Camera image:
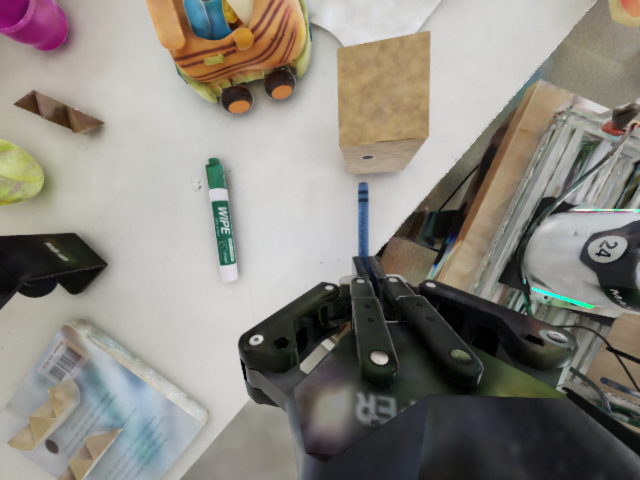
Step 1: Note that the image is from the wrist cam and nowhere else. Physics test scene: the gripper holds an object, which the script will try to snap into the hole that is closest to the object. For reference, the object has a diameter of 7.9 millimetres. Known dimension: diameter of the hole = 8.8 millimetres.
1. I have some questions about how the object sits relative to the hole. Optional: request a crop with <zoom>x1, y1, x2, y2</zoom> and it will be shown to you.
<zoom>330, 130, 430, 230</zoom>
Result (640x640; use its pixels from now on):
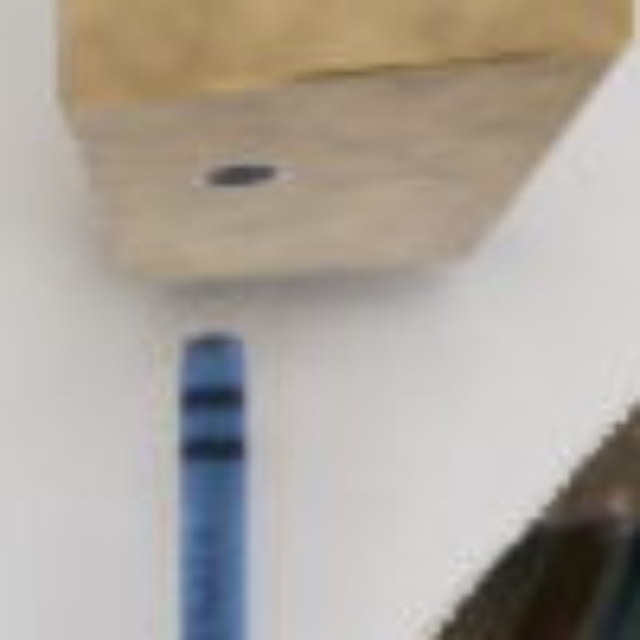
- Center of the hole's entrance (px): [241, 175]
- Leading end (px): [212, 340]
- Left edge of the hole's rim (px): [202, 179]
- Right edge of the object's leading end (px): [244, 338]
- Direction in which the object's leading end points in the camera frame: [-0.01, -1.00, -0.03]
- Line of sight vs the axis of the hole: 75 degrees
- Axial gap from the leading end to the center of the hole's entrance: 18 mm
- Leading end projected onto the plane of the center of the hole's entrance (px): [210, 178]
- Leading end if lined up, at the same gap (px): [242, 338]
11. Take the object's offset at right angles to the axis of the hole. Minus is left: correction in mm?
3 mm
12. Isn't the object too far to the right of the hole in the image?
No
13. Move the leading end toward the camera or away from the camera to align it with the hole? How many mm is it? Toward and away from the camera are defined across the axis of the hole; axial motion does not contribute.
Can't tell exactly from this view: somewhere between 7 mm toward and 5 mm away. I'd look again from closer, or from another side.
